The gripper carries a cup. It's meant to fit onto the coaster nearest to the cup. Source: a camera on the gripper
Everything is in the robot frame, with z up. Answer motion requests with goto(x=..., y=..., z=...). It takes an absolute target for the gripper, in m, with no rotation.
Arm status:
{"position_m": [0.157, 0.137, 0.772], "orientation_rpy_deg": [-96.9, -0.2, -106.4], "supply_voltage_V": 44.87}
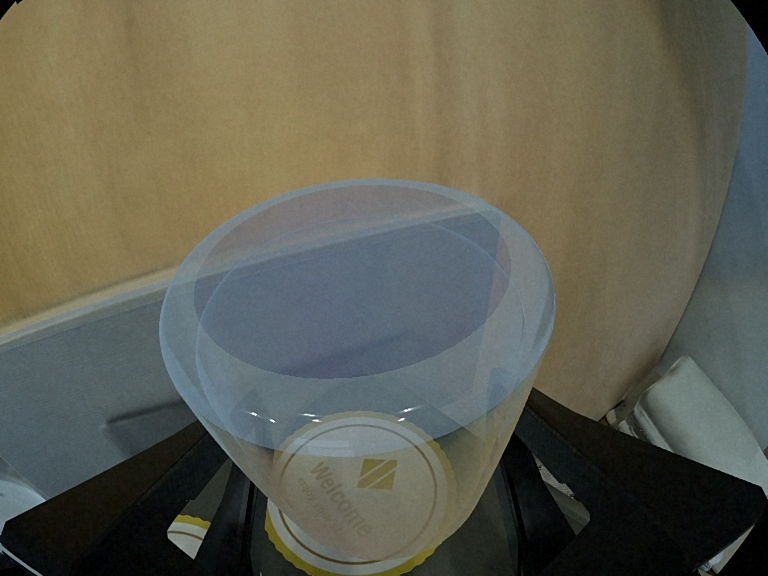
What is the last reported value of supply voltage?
44.87 V
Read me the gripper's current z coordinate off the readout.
0.772
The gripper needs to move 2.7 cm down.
goto(x=0.157, y=0.137, z=0.745)
